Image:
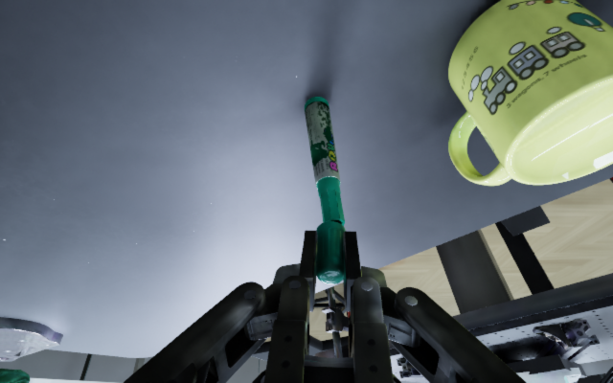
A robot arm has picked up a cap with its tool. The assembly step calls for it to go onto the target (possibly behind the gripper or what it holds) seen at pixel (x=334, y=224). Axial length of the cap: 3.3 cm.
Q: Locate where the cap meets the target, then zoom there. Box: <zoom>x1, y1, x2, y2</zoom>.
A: <zoom>280, 190, 390, 300</zoom>
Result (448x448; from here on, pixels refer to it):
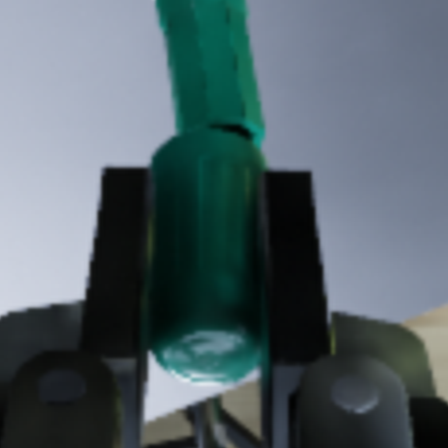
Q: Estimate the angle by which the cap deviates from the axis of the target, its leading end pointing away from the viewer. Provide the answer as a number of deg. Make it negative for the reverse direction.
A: 16
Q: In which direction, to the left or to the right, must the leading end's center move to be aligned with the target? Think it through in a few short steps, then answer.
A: Leading end at x=208, y=171, target at x=222, y=141
Gap along the axis ≈ 5.1 mm
Pushed straight on, it lands at x=204, y=141
Its miss has a component of 17.2 px to the left
Scale that way ≈ 6.85 px/mm
Offset = 17.2 / 6.85 = 2.5 mm
Answer: Right
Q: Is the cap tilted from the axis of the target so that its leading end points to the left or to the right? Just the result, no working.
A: Right
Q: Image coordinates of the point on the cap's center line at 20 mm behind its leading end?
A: x=209, y=277
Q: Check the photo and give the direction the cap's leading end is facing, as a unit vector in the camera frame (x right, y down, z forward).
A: [0.06, -0.59, 0.80]
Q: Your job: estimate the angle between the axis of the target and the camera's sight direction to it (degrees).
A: 58
